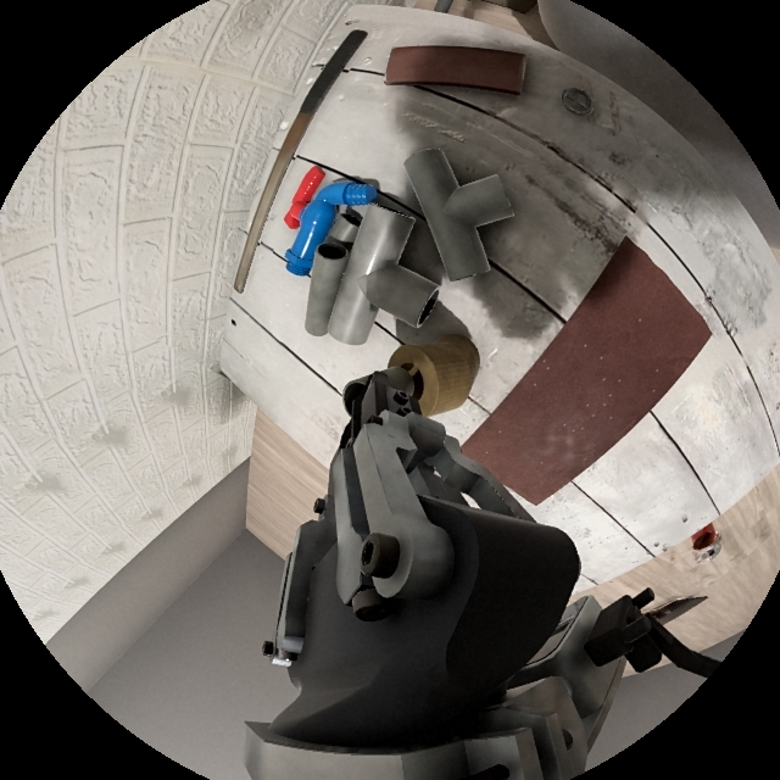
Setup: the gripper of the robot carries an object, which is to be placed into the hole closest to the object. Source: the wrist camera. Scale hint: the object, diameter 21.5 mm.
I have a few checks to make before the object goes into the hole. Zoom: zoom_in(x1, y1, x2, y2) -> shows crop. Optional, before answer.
zoom_in(350, 300, 480, 430)
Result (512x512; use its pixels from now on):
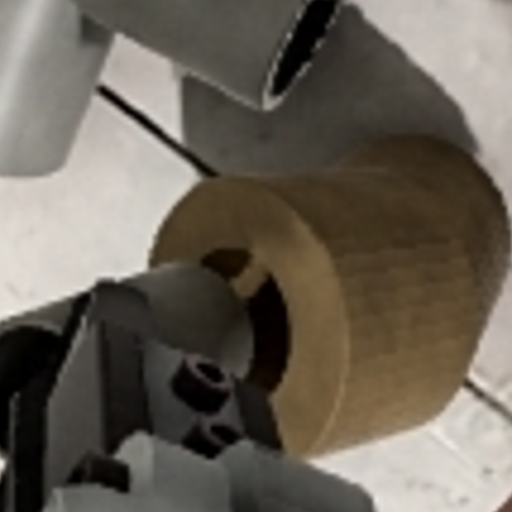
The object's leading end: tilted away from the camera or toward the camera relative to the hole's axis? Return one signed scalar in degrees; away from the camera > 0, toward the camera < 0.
20
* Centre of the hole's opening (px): (234, 327)
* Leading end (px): (188, 333)
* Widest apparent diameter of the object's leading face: 146 px
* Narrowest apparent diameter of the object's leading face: 124 px
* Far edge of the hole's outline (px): (184, 336)
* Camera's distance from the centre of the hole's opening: 17.4 cm
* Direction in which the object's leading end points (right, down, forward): [0.50, -0.23, 0.84]
